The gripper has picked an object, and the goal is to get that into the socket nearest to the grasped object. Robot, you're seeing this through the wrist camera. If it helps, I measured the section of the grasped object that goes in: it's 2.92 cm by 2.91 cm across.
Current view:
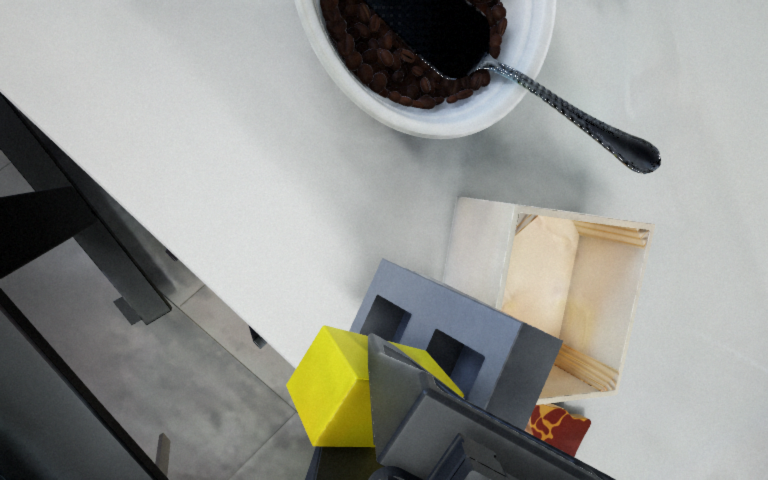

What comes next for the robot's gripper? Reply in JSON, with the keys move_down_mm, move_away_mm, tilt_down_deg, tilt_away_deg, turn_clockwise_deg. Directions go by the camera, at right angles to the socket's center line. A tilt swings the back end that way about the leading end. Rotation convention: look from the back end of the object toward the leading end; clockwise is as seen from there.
{"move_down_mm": -11.7, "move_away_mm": -4.9, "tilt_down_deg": -1, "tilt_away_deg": -1, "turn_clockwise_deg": -13}
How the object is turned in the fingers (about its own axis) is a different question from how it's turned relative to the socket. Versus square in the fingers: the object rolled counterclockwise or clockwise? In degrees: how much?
1° clockwise
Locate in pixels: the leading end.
(426, 397)
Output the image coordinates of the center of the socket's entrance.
(445, 372)
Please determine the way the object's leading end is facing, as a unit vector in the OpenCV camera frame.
[0.70, 0.32, 0.64]
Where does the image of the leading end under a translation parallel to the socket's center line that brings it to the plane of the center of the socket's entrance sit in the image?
(432, 398)
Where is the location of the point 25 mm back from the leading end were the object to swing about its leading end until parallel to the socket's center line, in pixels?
(388, 390)
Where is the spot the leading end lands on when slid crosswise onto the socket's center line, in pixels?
(439, 371)
